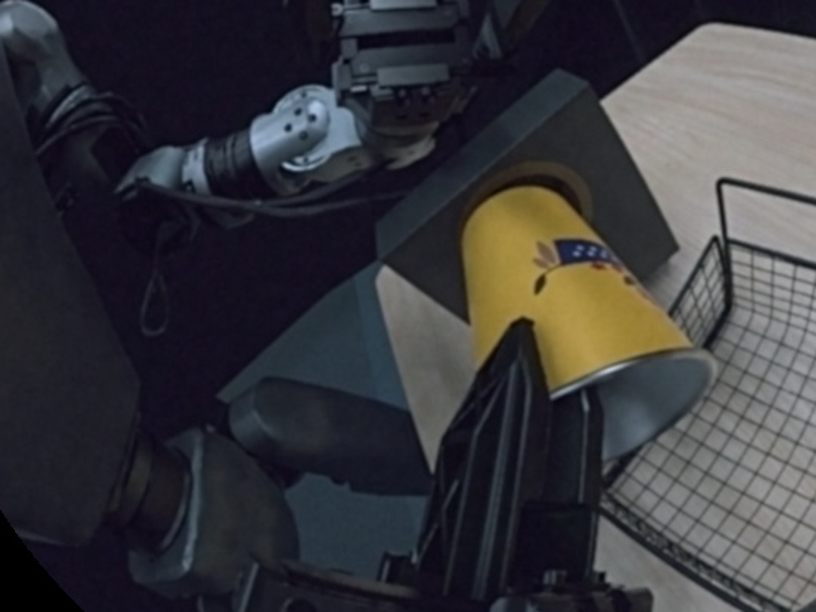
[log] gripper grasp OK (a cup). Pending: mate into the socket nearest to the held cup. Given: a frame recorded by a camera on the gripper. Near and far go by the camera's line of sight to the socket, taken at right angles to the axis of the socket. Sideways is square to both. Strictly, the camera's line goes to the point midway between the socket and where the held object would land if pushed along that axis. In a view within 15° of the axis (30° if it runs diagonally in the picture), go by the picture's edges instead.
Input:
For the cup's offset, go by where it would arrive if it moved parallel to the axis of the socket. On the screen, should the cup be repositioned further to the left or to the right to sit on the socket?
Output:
It should be repositioned further to the right.

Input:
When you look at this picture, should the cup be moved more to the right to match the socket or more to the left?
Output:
right

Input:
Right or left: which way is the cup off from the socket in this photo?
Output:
It's off to the left.

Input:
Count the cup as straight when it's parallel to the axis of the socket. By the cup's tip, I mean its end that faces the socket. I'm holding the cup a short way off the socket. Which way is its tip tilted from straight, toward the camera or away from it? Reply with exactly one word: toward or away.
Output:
toward

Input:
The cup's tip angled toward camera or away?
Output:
toward

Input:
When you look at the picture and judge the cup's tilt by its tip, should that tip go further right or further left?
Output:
The tip should go further left.

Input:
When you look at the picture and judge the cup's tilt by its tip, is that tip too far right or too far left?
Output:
The tip is too far right.

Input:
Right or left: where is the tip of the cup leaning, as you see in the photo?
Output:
right

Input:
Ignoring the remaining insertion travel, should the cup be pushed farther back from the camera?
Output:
Yes.

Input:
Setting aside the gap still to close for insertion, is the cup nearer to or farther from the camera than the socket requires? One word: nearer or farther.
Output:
nearer
